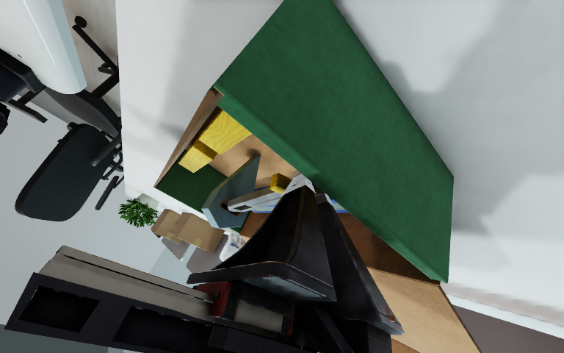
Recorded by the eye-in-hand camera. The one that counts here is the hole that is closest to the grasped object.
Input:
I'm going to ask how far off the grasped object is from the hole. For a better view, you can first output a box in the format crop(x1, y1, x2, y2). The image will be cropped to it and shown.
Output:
crop(180, 170, 280, 270)
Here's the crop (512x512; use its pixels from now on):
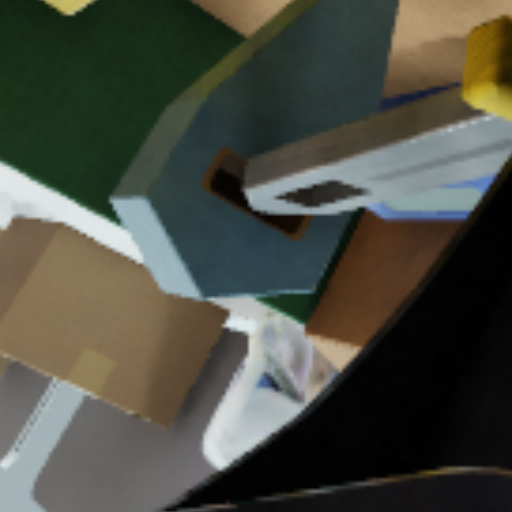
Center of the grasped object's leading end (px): (262, 194)
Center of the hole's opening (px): (261, 194)
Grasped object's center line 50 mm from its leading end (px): (409, 151)
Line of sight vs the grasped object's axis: 30°
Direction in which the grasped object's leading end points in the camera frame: [-0.67, 0.25, 0.69]
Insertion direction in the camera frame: [-0.56, 0.14, 0.82]
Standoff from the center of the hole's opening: 1.8 mm
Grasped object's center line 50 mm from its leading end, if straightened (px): (369, 190)
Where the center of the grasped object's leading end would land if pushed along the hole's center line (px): (259, 194)
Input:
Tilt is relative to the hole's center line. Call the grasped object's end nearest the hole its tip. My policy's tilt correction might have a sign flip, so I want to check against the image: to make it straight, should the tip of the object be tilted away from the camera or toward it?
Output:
The tip should be tilted away from the camera.
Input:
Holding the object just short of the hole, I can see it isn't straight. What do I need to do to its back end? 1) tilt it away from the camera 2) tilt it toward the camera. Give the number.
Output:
2
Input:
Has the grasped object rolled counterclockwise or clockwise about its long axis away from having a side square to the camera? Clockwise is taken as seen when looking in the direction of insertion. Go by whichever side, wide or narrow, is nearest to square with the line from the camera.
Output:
Clockwise
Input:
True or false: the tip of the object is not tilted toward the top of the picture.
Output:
True
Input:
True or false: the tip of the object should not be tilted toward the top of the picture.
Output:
False
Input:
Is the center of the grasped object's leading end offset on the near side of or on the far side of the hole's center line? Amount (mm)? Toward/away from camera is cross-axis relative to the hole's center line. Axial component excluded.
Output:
Near side, 0.5 mm
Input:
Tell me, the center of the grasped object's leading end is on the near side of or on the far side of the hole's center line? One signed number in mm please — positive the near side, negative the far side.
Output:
0.5
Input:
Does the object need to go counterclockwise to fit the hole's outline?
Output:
No
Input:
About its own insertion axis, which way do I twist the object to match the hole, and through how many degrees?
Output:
Clockwise, through 15 degrees.
